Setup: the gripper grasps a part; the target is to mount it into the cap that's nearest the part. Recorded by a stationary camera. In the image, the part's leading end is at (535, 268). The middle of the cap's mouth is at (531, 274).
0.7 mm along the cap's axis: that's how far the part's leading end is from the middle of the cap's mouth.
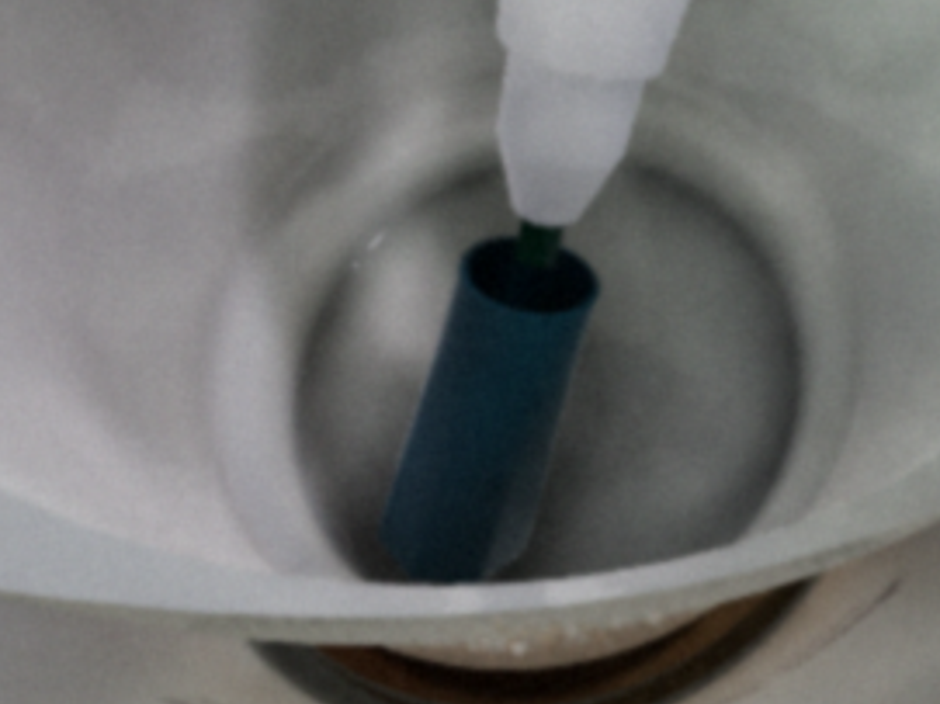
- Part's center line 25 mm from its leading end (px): (586, 43)
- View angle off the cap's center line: 57°
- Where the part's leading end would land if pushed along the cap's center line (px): (534, 274)
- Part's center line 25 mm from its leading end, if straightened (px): (603, 46)

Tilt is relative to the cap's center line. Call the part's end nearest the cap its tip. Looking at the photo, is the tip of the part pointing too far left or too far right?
It's pointing too far right.

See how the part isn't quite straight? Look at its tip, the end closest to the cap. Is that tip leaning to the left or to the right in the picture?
Right

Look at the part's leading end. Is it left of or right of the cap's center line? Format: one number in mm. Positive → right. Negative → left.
0.2
